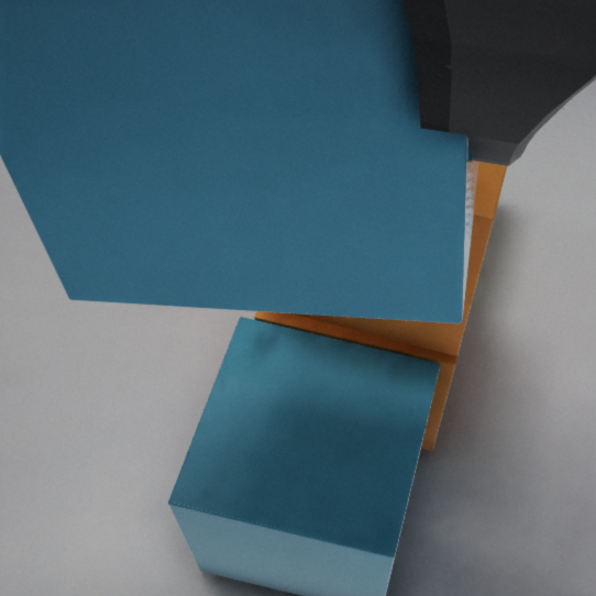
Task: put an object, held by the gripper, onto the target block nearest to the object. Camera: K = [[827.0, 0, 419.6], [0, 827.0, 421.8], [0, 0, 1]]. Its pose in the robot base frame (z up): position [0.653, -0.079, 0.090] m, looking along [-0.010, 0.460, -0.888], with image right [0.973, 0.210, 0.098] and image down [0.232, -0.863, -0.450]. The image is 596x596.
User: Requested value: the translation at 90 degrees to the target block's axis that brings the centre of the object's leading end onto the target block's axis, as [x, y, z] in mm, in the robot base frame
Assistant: [0.2, 0.4, 0.0]

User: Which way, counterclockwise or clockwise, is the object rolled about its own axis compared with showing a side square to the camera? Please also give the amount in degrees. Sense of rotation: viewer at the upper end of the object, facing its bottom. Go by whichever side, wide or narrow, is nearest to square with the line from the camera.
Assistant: 17° clockwise

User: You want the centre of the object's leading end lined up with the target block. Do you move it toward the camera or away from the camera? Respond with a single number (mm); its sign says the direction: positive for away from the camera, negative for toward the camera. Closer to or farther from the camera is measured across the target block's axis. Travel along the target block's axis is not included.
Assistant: 0.3

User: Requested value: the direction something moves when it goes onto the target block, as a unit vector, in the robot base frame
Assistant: [0.00, 0.00, -1.00]

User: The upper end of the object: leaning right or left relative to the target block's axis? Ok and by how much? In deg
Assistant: 6° left

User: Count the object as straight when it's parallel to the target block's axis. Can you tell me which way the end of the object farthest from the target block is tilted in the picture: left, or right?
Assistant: Left

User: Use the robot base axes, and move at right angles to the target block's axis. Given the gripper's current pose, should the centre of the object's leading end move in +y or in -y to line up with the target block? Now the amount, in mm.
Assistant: 0.4 mm +y

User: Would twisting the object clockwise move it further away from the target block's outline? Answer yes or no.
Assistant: No

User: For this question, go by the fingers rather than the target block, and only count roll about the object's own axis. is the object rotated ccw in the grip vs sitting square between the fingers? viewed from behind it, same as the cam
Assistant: yes

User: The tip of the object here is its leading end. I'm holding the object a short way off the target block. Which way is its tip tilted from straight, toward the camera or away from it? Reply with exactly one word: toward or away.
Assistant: toward
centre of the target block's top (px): (312, 429)
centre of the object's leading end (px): (300, 190)
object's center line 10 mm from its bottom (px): (287, 110)
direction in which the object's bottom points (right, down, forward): [0.02, 0.62, 0.79]
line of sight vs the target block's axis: 26°
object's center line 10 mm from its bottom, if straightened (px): (297, 123)
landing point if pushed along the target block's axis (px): (310, 430)
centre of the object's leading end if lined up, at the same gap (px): (302, 188)
